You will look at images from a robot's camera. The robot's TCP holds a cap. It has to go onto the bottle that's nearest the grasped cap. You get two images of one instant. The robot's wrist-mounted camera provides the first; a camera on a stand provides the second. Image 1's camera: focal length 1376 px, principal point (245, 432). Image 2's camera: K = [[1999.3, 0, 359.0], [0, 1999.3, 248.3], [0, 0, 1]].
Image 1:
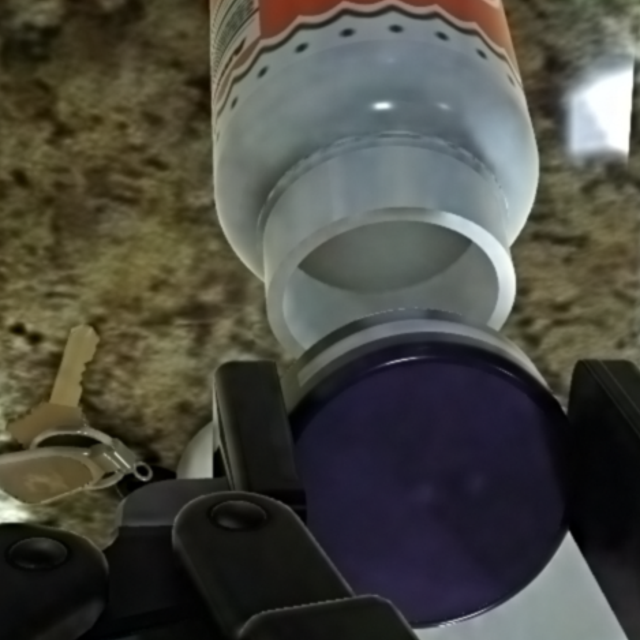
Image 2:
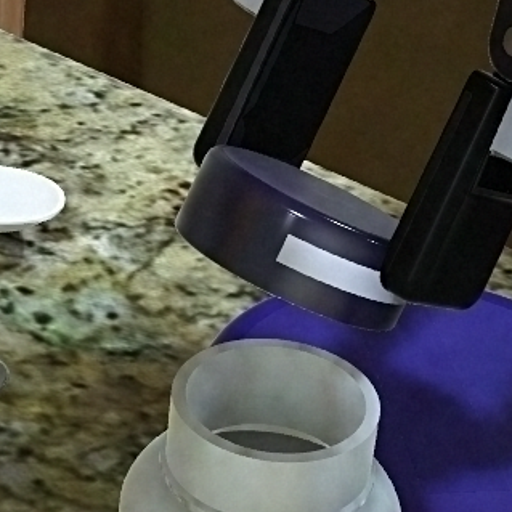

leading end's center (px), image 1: (406, 448)
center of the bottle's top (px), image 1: (390, 300)
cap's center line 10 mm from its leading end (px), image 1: (418, 481)
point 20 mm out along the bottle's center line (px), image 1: (404, 407)
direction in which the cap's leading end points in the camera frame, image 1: [-0.04, -0.40, 0.92]
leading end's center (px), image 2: (284, 275)
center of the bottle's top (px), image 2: (276, 397)
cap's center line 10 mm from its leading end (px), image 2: (310, 221)
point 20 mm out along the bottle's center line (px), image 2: (289, 300)
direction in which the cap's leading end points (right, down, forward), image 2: [-0.43, 0.89, 0.15]
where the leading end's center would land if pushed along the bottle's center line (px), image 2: (267, 401)
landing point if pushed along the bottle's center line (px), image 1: (388, 310)
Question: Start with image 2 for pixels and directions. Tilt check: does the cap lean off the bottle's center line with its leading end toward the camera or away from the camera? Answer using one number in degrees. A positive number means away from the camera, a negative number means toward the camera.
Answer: -21
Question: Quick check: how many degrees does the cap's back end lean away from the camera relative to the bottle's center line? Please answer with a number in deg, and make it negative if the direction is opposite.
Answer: 21
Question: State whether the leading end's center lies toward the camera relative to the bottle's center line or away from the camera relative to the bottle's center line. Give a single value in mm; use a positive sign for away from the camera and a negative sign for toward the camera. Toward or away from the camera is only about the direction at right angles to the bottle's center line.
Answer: -1.5
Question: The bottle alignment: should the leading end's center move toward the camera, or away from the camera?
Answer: away
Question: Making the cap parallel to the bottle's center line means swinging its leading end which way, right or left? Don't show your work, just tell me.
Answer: right
